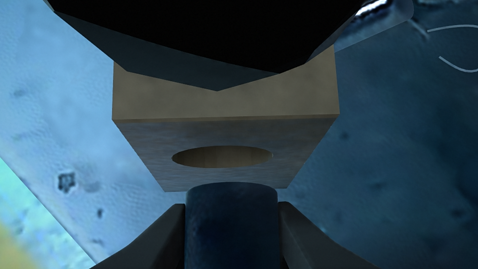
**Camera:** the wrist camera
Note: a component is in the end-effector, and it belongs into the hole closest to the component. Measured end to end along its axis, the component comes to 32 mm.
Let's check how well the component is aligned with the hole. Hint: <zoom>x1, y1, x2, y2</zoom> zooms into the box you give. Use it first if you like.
<zoom>110, 60, 310, 260</zoom>
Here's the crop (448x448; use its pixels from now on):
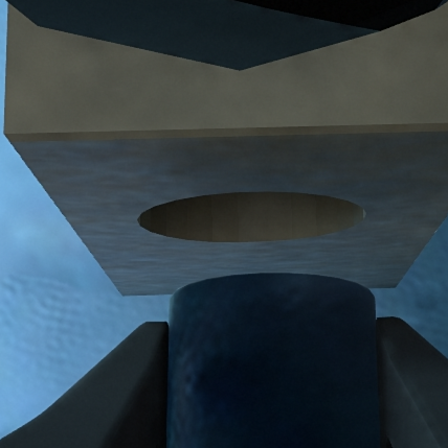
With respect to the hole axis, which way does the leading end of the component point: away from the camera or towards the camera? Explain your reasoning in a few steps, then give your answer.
Leading end at (272, 296)
10 mm back along its center line: (272, 381)
If it were straight, that would be at (274, 382)
The difference has a component of 0.5 px towards the camera
At about 0.73 px/mm, that's 0.5 / 0.73 = 0.7 mm
Its tail end leans asin(0.7 / 10) = 4° that way, so its leading end points away from the camera
Answer: Away
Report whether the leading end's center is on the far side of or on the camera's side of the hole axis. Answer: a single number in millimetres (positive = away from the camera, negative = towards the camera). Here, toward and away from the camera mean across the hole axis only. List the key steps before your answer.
Leading end at (272, 296), hole at (252, 219)
Gap along the axis ≈ 11.0 mm
Pushed straight in, it lands at (269, 204)
Its miss has a component of 14.2 px towards the camera
Scale that way ≈ 1.84 px/mm
Offset = 14.2 / 1.84 = 7.7 mm
Answer: -7.7
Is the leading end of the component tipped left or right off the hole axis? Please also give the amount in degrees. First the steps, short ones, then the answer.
Leading end at (272, 296)
10 mm back along its center line: (272, 381)
If it were straight, that would be at (274, 382)
The difference has a component of 2.1 px left
At about 8.74 px/mm, that's 2.1 / 8.74 = 0.2 mm
Its tail end leans asin(0.2 / 10) = 1° that way, so its leading end points right
Answer: 1° right
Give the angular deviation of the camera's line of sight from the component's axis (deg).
77
